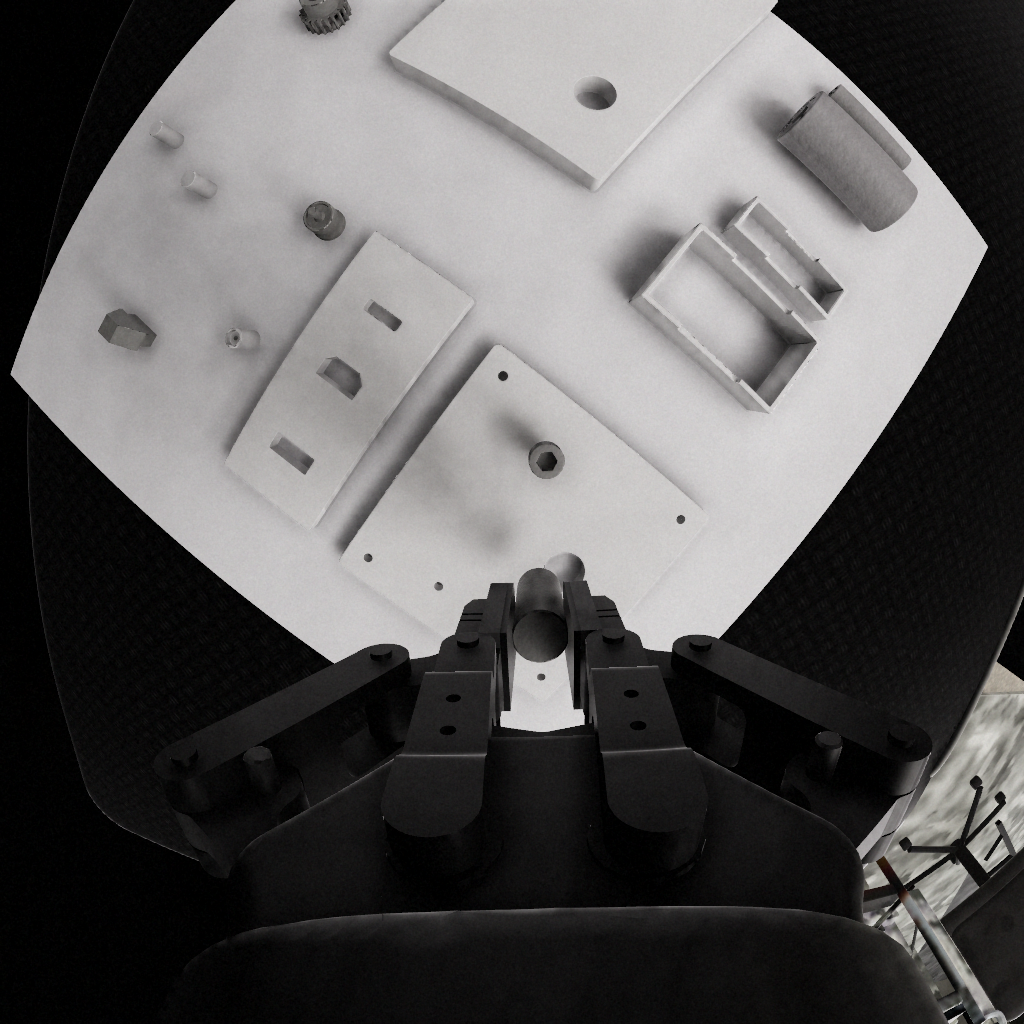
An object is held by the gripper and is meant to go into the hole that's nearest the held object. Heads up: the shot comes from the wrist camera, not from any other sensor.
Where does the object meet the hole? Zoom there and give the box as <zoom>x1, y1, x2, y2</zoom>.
<zoom>430, 480, 620, 670</zoom>
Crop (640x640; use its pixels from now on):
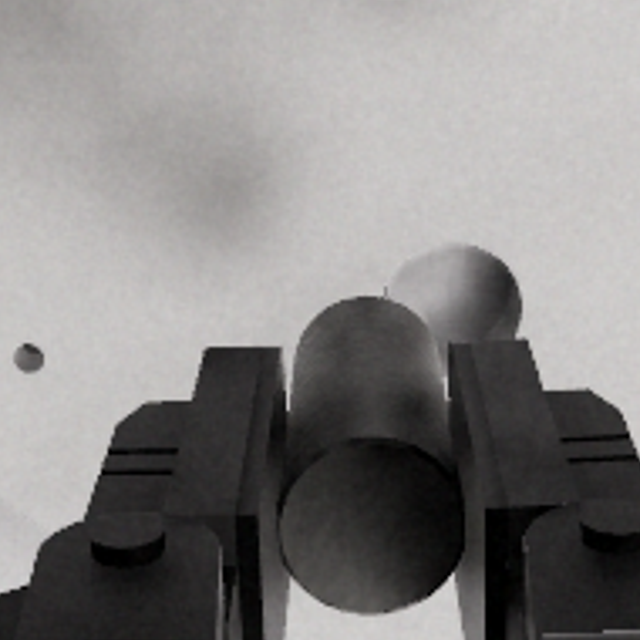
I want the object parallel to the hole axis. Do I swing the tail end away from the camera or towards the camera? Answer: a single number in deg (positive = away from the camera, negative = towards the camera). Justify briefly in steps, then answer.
If it were straight, the object would be seen about 23° from end-on
It's seen about 16° from end-on
Its tail end leans 23 - 16 = 7° towards the camera, so its leading end points away from the camera
So: 7
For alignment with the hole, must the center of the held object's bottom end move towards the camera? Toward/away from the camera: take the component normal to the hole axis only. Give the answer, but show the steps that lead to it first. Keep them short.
Leading end at [366, 365], hole at [451, 310]
Gap along the axis ≈ 21.6 mm
Pushed straight in, it lands at [357, 295]
Its miss has a component of 33.9 px towards the camera
Scale that way ≈ 7.84 px/mm
Offset = 33.9 / 7.84 = 4.3 mm
So: no
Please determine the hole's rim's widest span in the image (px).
141
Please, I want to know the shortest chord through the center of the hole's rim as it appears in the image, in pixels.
130
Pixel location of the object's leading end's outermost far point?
[380, 433]
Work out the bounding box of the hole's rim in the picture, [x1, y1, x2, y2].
[380, 244, 520, 375]
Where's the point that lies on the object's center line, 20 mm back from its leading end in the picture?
[368, 421]
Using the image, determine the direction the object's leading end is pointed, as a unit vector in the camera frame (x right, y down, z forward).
[0.04, -0.13, 0.99]
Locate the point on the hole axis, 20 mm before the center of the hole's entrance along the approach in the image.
[468, 376]
